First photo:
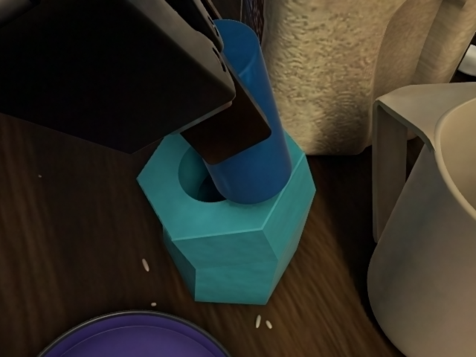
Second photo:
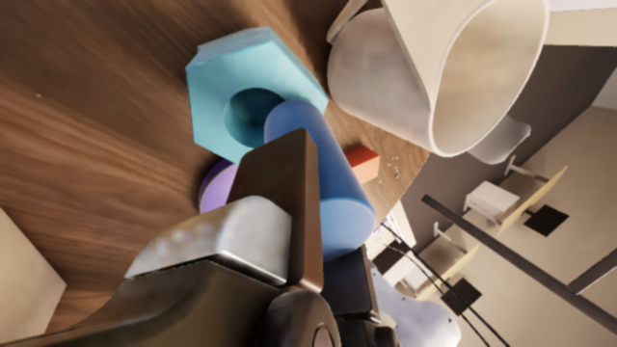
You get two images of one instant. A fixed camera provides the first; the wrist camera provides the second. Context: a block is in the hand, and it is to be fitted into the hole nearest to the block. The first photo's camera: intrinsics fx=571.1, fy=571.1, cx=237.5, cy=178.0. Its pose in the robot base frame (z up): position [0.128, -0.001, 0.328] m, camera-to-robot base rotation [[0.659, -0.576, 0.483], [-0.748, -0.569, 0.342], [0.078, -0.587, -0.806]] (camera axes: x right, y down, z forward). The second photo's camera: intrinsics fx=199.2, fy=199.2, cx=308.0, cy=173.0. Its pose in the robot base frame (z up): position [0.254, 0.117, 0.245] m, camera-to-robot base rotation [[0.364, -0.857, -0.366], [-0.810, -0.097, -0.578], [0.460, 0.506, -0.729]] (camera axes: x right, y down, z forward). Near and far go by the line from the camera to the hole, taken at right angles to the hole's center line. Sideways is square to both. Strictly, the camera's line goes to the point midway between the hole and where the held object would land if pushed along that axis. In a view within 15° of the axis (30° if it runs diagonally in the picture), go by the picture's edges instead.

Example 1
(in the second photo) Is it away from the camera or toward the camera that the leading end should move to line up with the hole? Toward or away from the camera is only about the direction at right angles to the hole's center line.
Toward
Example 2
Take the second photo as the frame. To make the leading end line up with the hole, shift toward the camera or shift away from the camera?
Toward
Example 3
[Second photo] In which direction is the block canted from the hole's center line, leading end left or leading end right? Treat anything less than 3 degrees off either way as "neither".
neither
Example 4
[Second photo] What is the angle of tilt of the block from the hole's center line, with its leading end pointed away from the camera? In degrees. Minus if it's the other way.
4
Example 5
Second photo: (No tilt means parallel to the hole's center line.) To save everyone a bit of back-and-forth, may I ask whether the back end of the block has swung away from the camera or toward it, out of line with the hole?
Toward
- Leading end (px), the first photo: (253, 171)
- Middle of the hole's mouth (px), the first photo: (217, 165)
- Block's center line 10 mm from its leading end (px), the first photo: (247, 155)
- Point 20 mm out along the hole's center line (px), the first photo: (200, 136)
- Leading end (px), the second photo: (295, 129)
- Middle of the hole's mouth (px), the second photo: (259, 121)
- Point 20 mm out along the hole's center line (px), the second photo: (259, 147)
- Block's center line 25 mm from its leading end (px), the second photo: (303, 159)
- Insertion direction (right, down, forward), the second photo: [-0.17, -0.69, 0.70]
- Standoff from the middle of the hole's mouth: 4 mm
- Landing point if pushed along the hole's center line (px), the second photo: (294, 125)
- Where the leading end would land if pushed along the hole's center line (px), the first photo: (255, 176)
